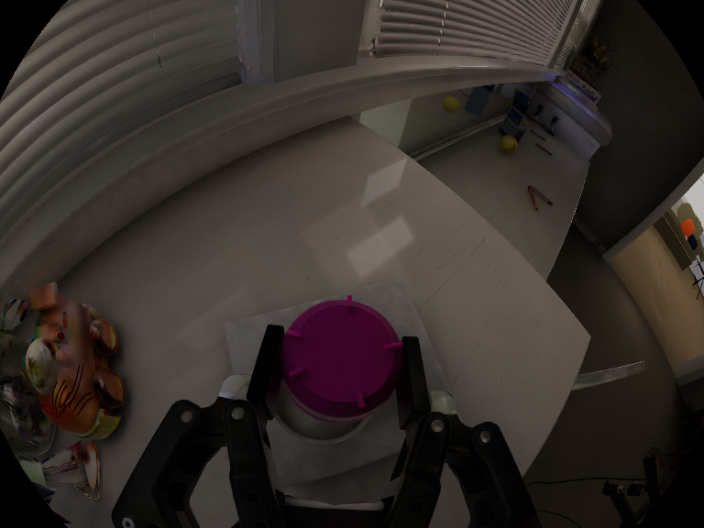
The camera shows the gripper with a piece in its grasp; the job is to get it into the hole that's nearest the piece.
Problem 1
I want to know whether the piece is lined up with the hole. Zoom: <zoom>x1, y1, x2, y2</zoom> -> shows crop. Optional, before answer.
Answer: <zoom>190, 238, 480, 528</zoom>
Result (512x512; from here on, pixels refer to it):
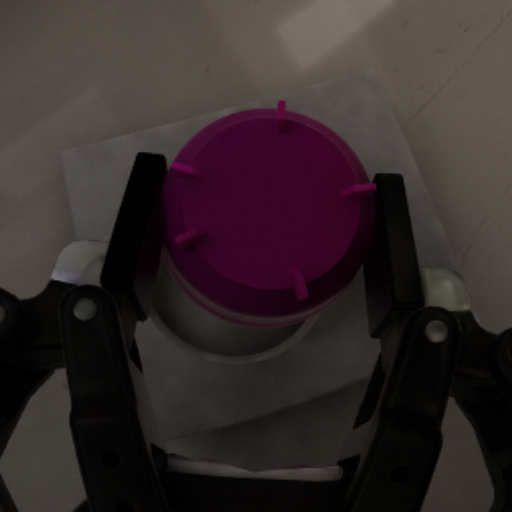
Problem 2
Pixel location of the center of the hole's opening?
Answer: (233, 269)
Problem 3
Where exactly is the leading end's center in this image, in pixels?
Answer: (264, 222)
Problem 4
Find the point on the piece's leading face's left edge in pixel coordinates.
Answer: (158, 217)
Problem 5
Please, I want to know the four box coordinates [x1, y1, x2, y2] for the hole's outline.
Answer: [135, 175, 330, 364]
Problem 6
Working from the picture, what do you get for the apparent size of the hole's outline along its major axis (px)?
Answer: 195 px
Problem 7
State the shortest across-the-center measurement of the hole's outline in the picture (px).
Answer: 187 px
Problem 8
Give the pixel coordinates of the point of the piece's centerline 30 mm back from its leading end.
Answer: (271, 201)
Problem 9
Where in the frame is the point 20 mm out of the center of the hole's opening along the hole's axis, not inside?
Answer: (234, 266)
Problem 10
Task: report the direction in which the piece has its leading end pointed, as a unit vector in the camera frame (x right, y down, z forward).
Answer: [-0.10, 0.51, 0.86]
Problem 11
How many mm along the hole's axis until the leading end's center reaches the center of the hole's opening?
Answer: Unclear from nearly end-on: about 13 to 30 mm. A side view would settle it.
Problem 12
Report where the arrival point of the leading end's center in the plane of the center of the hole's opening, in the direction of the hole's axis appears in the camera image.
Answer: (258, 232)
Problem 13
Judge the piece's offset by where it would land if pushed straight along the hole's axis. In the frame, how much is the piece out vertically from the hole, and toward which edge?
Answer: 12.6 mm, toward the top edge
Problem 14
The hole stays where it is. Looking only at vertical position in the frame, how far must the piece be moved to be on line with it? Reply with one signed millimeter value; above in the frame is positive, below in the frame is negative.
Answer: -12.6 mm
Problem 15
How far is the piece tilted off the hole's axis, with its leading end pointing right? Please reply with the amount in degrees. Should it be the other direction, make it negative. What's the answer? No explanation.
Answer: 1
